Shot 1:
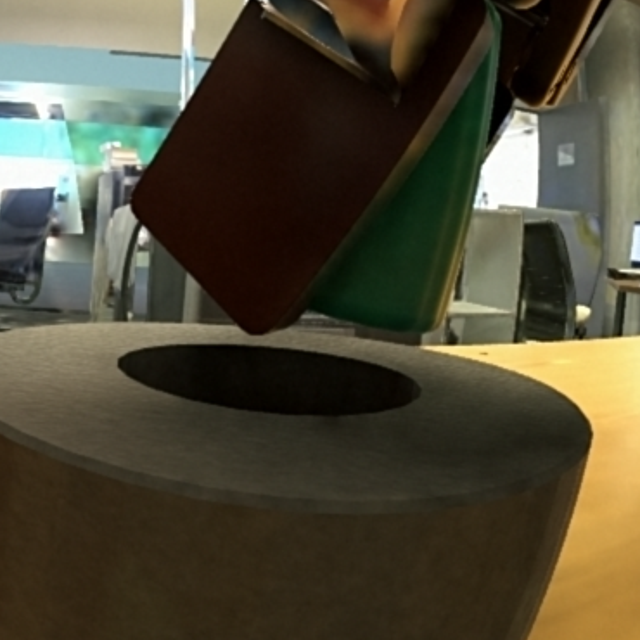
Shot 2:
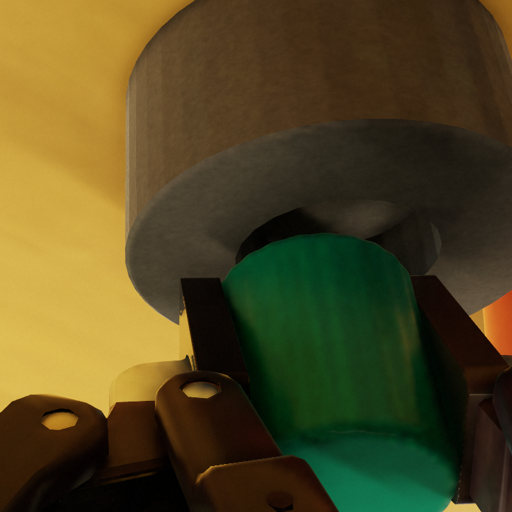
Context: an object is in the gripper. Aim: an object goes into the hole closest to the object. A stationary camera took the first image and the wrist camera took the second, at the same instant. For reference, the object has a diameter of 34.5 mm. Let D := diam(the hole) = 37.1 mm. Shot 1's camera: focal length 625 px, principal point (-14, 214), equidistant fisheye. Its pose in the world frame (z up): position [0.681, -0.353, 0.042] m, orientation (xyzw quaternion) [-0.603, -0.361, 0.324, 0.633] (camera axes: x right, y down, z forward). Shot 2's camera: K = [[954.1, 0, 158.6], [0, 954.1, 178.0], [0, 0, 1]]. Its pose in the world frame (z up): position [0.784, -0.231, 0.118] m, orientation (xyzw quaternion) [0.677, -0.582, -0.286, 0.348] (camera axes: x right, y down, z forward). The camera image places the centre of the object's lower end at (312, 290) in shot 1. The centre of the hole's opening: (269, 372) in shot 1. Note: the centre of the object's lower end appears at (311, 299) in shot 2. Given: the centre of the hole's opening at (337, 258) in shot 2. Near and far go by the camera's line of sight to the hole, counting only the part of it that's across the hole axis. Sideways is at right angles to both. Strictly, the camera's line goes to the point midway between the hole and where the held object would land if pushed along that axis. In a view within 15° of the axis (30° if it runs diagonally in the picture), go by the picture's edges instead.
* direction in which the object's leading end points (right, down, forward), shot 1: [-0.22, 0.96, 0.15]
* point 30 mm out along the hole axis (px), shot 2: (360, 413)
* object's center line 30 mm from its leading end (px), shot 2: (338, 447)
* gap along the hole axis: 1.0 cm
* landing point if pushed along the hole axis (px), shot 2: (305, 252)
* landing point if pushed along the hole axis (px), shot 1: (303, 367)
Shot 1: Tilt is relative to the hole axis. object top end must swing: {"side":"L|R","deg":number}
{"side":"L","deg":12}
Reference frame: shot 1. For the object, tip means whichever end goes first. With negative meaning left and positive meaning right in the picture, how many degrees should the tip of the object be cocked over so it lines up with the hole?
12°
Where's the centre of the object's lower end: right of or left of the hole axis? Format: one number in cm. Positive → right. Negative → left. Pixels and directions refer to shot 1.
0.4
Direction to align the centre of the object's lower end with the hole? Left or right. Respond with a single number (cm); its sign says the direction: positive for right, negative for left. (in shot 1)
-0.4
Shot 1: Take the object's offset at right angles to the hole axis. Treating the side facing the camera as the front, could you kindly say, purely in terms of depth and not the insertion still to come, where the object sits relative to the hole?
Behind it
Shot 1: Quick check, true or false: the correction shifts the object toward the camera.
True
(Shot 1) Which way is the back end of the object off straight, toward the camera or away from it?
Toward the camera, by 4°.
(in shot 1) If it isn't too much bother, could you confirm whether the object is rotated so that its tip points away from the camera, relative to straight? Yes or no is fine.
Yes
